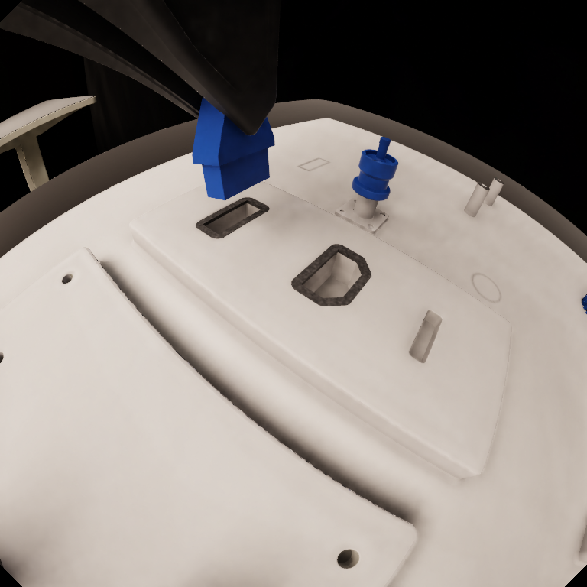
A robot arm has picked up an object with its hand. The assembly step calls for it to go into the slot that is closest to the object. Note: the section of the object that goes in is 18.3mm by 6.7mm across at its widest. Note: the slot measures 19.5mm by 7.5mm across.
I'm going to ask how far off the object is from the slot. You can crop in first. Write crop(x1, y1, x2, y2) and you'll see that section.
crop(140, 80, 360, 300)
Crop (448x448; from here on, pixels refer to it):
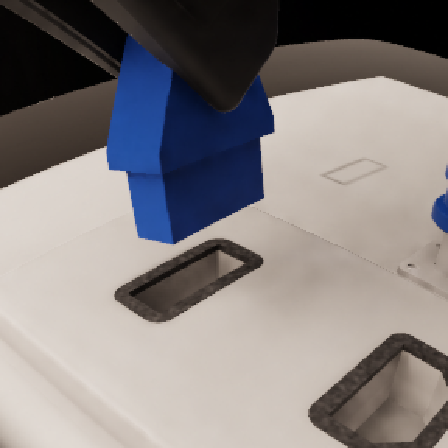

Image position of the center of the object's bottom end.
[204, 215]

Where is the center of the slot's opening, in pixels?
[191, 275]

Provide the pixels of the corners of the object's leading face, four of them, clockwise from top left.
[137, 237], [229, 192], [264, 197], [173, 245]

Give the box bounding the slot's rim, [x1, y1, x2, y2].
[126, 243, 251, 313]

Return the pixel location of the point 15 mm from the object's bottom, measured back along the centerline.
[191, 107]

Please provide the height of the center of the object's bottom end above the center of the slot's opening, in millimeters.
12 mm

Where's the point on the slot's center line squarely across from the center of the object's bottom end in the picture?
[190, 203]

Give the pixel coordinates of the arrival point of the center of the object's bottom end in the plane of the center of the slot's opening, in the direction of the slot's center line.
[204, 289]

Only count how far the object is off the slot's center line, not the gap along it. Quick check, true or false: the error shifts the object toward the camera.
True

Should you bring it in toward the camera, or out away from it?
Out away from it

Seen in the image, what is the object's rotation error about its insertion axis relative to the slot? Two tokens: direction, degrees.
anticlockwise 3.7

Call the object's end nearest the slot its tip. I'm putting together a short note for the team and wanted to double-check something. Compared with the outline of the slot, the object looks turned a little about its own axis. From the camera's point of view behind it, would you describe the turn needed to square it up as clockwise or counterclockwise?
Clockwise

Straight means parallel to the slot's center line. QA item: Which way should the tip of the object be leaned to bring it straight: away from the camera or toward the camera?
The tip should be leaned 7.7° away from the camera.

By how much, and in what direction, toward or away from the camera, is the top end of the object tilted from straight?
7.7° away from the camera

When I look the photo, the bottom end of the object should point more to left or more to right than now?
left

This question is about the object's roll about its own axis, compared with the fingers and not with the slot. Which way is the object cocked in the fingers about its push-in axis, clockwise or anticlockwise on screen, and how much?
anticlockwise, 7.4°

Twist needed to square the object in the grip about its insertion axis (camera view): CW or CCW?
CW

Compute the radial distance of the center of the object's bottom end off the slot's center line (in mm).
4 mm
